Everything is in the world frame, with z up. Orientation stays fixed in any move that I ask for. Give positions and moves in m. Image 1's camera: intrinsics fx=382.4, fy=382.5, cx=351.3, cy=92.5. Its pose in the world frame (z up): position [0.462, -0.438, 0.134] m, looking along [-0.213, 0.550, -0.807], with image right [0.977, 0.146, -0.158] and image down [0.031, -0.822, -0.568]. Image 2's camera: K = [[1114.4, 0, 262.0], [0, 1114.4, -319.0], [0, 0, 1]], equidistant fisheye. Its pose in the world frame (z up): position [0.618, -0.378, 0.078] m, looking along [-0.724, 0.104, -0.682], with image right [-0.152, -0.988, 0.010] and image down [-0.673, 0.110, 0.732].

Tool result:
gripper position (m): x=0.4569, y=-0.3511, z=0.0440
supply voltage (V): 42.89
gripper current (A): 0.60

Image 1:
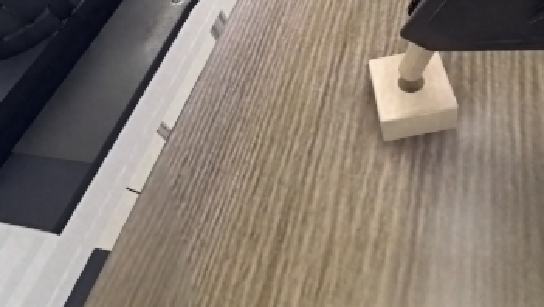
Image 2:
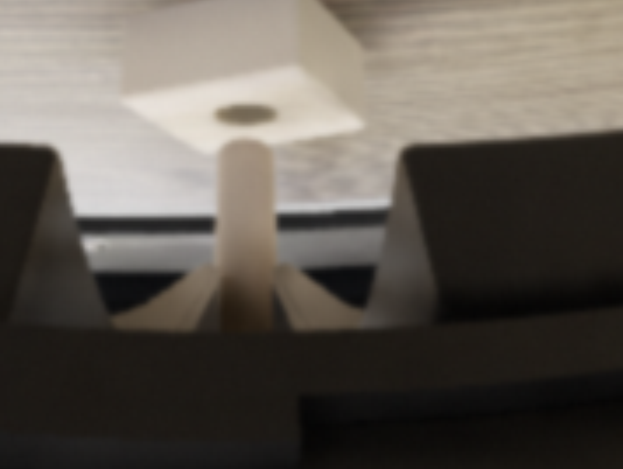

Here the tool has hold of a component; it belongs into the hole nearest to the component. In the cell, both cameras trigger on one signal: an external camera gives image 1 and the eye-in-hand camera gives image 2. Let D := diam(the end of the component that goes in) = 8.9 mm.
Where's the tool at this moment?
x=0.4569, y=-0.3511, z=0.0440
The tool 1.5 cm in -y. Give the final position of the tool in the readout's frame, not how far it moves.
x=0.4569, y=-0.3661, z=0.0440
